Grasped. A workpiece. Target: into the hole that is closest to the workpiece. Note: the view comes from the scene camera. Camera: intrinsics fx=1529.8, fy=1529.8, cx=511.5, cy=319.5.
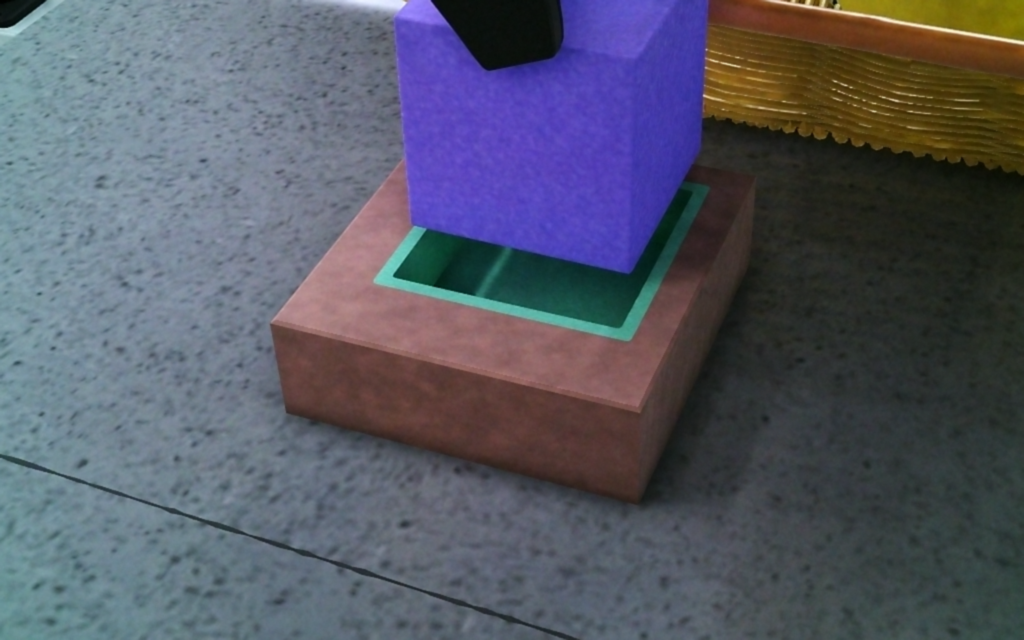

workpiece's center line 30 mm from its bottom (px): (559, 87)
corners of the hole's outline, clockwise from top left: (484, 150), (694, 190), (620, 329), (390, 277)
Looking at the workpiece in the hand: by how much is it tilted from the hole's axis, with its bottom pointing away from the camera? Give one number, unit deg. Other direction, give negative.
0
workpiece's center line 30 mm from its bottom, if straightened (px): (557, 87)
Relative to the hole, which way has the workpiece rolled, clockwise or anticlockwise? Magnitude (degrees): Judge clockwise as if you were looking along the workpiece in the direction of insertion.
0 degrees
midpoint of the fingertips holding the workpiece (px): (579, 4)
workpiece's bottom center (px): (560, 187)
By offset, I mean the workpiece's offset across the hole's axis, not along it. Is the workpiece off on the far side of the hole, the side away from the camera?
Yes
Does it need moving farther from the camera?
No.
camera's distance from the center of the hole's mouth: 39.1 cm
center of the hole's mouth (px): (547, 232)
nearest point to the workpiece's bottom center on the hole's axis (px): (547, 221)
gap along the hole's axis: 4 mm
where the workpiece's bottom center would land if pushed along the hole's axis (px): (560, 198)
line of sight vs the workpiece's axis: 56 degrees
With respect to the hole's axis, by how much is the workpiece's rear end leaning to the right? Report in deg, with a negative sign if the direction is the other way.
1
